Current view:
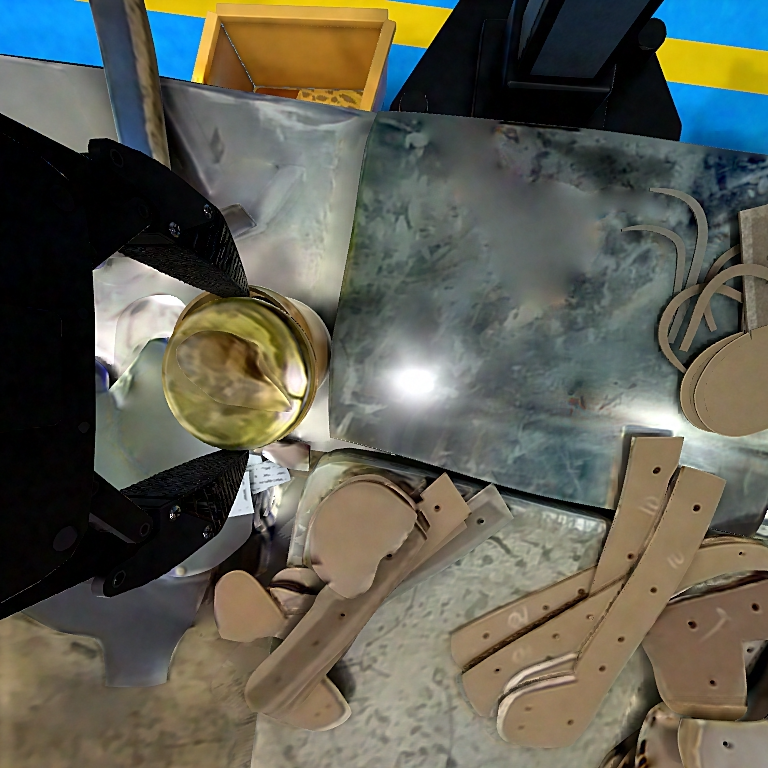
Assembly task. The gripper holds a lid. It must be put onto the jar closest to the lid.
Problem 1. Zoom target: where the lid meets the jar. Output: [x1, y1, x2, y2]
[110, 190, 400, 480]
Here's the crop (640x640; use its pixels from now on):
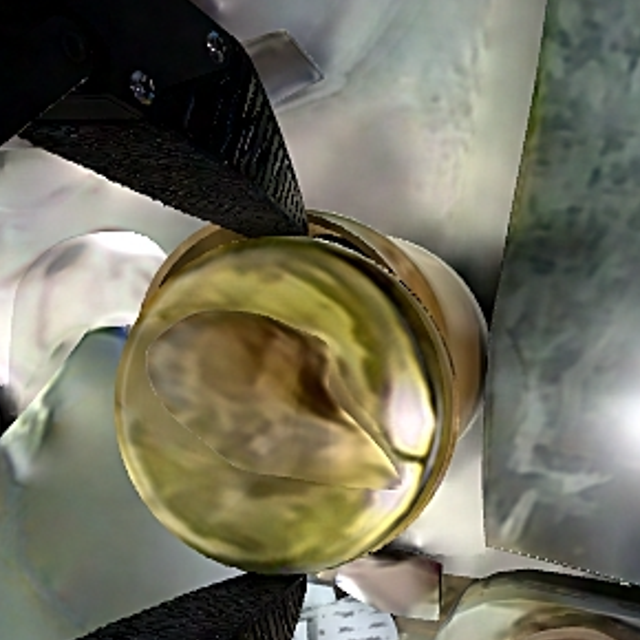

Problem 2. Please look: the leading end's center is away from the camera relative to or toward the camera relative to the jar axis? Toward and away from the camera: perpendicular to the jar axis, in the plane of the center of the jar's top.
toward

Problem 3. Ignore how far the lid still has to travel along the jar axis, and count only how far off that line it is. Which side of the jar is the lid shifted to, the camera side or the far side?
The camera side, 7.6 mm.

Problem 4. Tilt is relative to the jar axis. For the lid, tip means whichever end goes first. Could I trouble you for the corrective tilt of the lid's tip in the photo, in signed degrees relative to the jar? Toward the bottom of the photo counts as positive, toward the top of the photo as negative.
-6°

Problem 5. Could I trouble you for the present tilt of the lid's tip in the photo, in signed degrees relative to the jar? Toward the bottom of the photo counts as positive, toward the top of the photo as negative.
+6°
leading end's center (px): (297, 406)
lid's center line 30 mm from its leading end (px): (230, 404)
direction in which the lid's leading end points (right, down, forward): [0.05, -0.01, 1.00]
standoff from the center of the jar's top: 8.5 mm
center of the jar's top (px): (278, 360)
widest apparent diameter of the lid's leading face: 328 px
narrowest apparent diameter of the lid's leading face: 319 px
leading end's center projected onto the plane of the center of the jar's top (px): (312, 404)
